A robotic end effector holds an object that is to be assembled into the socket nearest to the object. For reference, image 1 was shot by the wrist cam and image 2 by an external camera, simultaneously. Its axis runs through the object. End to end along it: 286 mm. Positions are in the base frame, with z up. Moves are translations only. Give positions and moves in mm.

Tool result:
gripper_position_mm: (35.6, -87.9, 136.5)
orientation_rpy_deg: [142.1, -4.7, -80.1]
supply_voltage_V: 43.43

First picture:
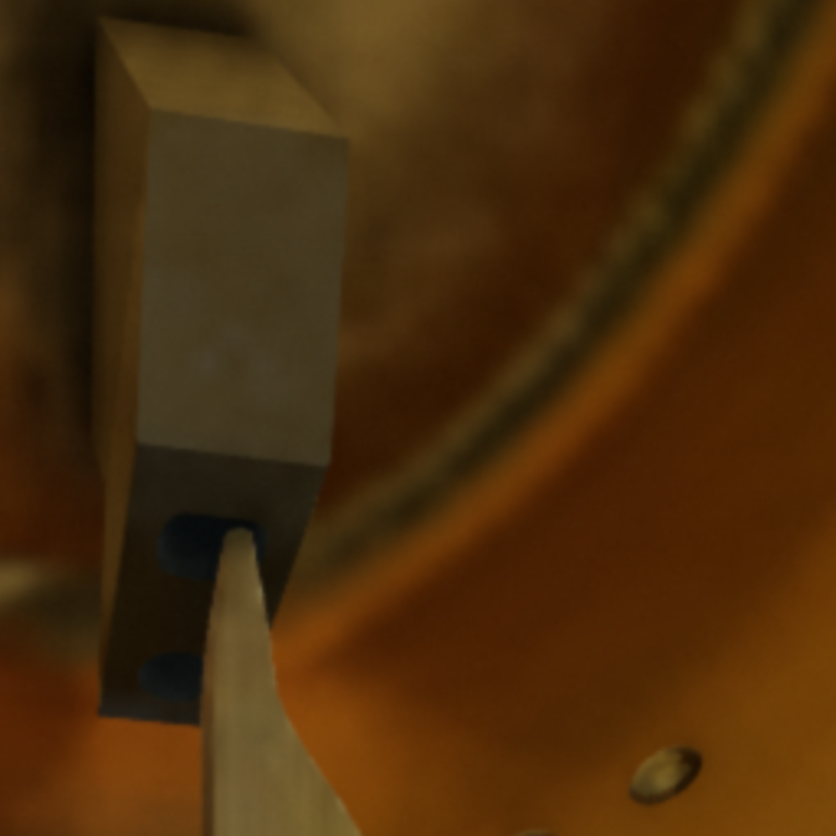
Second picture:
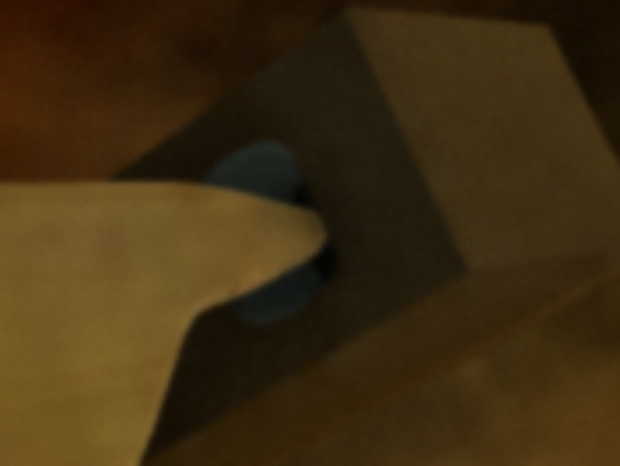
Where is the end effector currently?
(35.6, -87.9, 136.5)
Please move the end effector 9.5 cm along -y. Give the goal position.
(35.6, -182.9, 136.5)
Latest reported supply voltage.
43.43 V
